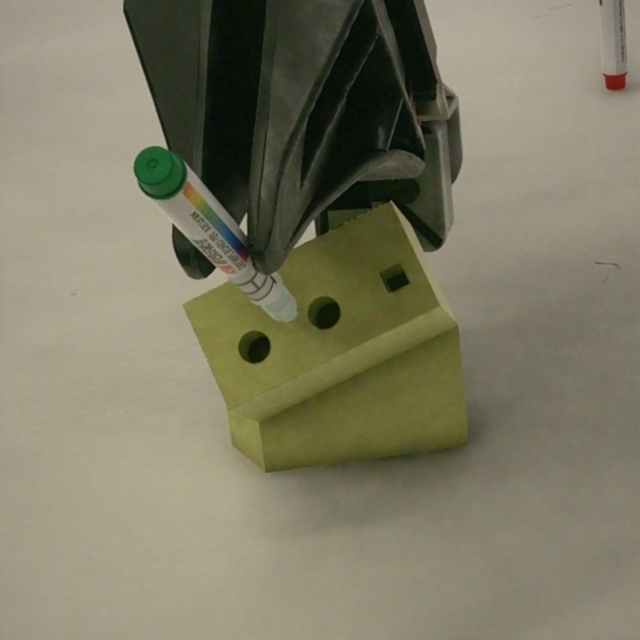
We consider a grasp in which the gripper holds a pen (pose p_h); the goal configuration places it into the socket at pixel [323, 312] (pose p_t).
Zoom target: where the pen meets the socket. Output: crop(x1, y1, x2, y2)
crop(210, 250, 360, 400)
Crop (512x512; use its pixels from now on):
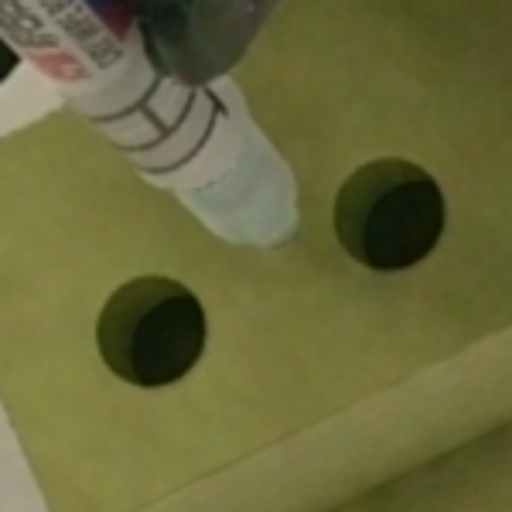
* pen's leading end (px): (282, 233)
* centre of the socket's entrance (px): (389, 214)
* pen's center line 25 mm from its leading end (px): (210, 155)
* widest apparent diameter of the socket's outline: 115 px
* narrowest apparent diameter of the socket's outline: 110 px
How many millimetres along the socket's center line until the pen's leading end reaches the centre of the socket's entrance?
Hard to tell when looking along the axis: probably 0 to 37 mm. A look from the side would settle it.
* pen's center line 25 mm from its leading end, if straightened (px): (211, 186)
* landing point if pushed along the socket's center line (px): (287, 237)
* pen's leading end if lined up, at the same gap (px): (384, 210)
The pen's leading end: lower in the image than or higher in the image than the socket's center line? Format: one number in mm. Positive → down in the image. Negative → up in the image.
1.6
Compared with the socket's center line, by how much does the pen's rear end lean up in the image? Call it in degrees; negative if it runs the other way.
6
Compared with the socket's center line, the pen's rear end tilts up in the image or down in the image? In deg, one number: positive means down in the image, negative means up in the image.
-6
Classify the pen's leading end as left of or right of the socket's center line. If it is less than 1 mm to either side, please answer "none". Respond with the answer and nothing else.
left
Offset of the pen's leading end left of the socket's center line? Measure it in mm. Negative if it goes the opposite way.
8.4
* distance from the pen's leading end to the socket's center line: 8.5 mm
